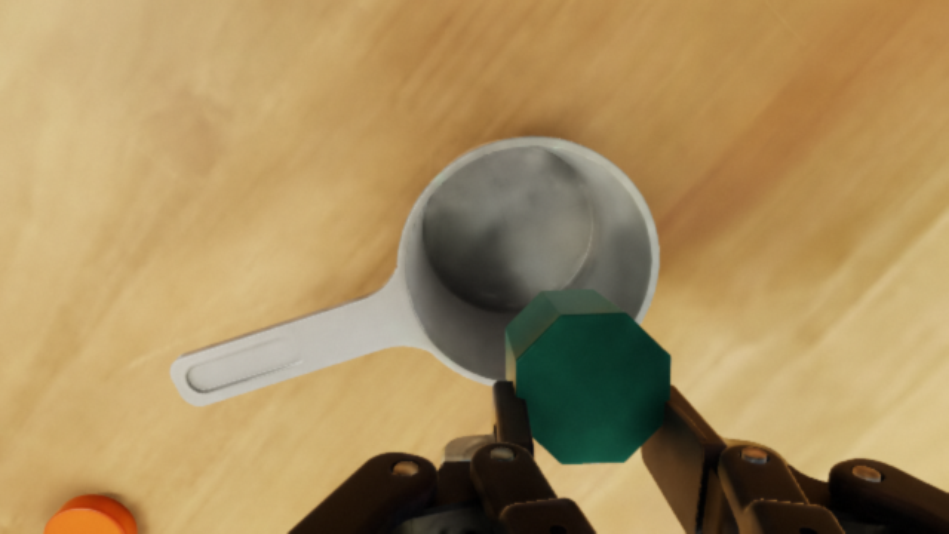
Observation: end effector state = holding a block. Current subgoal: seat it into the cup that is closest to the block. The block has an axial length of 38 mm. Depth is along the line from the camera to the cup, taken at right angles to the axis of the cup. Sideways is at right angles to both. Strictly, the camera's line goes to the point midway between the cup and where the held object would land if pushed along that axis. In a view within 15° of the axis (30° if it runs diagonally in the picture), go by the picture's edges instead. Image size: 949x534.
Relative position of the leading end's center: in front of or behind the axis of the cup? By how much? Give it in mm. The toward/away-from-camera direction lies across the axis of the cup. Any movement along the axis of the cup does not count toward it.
20.4 mm behind

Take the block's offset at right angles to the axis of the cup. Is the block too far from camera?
Yes

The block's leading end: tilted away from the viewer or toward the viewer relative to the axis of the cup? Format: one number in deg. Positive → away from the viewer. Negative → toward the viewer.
10

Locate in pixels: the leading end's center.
[567, 350]

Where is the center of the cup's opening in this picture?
[529, 271]

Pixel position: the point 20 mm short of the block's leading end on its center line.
[579, 369]

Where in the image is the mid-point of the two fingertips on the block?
[580, 414]

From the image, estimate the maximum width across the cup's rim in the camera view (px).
248

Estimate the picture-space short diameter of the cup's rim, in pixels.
233

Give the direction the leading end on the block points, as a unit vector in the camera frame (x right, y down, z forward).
[-0.02, -0.11, 0.99]

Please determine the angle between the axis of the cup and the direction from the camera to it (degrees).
19

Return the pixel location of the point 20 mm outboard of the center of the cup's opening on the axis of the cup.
[539, 290]

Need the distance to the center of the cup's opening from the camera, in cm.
20.3 cm

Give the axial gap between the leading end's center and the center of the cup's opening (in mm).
22.2

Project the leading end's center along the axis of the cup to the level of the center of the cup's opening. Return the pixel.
[554, 323]

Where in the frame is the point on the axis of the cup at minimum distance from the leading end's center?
[540, 293]
